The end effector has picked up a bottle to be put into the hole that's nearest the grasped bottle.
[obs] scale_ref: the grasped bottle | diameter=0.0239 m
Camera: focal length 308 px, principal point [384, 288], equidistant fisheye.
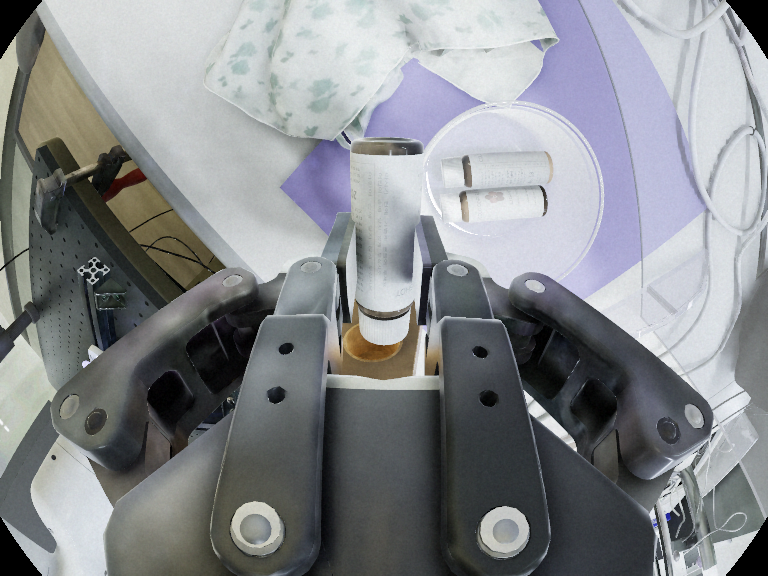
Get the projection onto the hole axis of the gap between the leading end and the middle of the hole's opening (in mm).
8 mm
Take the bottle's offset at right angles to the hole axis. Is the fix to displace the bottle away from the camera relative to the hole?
Yes
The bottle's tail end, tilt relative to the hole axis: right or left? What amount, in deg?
Right, 1°
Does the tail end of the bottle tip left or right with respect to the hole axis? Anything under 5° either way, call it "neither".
neither
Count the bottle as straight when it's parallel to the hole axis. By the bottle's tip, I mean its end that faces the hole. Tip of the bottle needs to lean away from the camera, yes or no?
Yes
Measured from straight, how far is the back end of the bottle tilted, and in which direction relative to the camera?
2°, away from the camera
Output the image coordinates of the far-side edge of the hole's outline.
[372, 322]
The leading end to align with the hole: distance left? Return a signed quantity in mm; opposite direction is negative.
5
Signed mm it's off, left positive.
-5 mm
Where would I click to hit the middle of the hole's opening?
[372, 340]
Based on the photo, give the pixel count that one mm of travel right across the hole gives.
2.2
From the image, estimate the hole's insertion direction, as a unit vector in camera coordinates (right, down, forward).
[0.01, 0.83, 0.56]
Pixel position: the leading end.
[384, 329]
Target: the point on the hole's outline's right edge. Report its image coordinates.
[400, 339]
